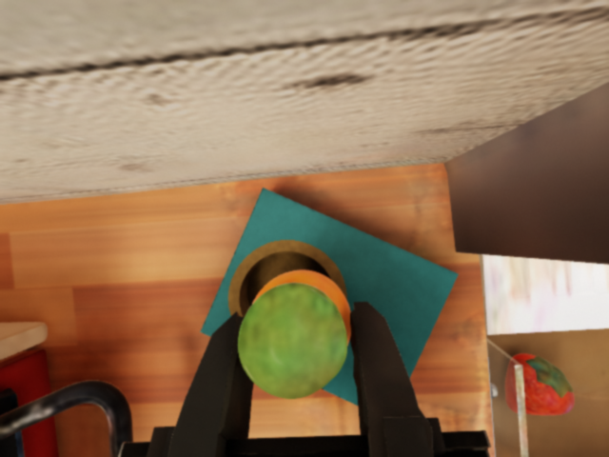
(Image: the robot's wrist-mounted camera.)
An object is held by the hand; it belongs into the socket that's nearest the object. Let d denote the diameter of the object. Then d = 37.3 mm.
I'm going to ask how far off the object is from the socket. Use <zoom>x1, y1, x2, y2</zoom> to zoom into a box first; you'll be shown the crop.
<zoom>160, 180, 390, 410</zoom>
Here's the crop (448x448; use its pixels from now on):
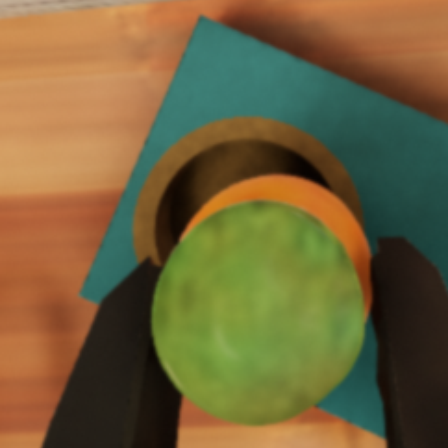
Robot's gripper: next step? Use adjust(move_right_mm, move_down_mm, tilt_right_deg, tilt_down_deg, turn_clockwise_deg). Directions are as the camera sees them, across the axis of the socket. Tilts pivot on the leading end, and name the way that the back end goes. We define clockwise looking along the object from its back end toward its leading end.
adjust(-7.5, -4.5, 0, 6, 0)
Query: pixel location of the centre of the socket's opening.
(247, 232)
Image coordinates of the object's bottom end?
(279, 263)
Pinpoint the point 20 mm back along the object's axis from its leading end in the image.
(271, 282)
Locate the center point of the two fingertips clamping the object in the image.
(272, 273)
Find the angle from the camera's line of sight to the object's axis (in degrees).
11
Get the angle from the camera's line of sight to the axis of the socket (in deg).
14
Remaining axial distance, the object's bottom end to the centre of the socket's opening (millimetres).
Unclear from nearly end-on: about 6 to 22 mm. A look from the side would help.
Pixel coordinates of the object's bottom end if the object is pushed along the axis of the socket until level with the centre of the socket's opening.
(281, 253)
